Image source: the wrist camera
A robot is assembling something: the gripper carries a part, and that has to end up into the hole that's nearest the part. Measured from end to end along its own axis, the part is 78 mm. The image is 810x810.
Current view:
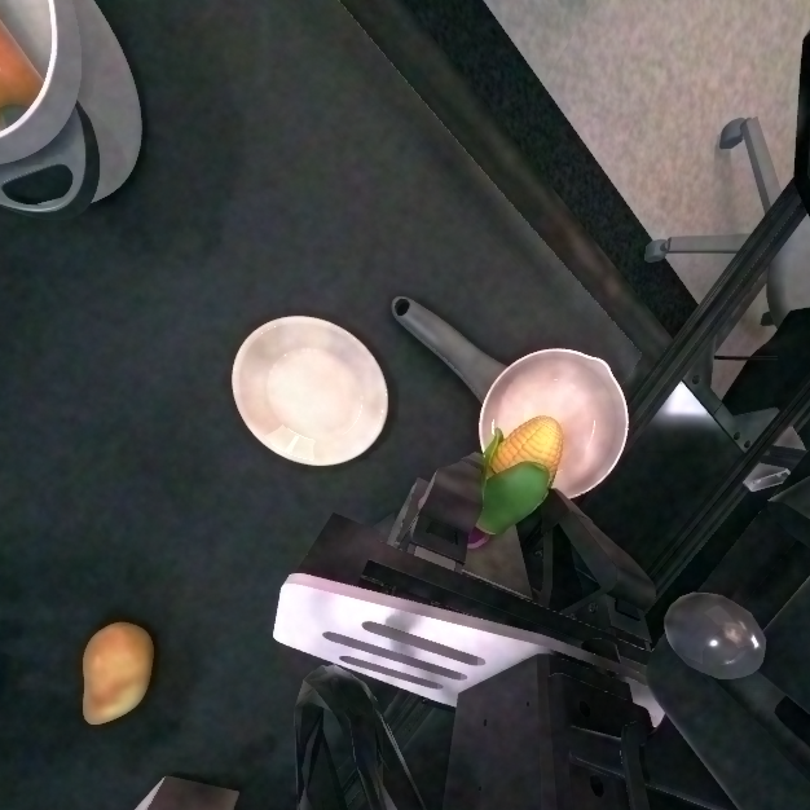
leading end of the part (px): (484, 522)
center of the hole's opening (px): (455, 519)
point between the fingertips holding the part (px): (515, 475)
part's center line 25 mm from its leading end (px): (504, 493)
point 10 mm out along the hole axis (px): (462, 507)
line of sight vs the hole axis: 61°
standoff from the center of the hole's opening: 9.0 mm
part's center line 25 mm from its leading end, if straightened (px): (504, 492)
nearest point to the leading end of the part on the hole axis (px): (461, 508)
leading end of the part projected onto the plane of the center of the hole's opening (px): (477, 532)
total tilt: 2°
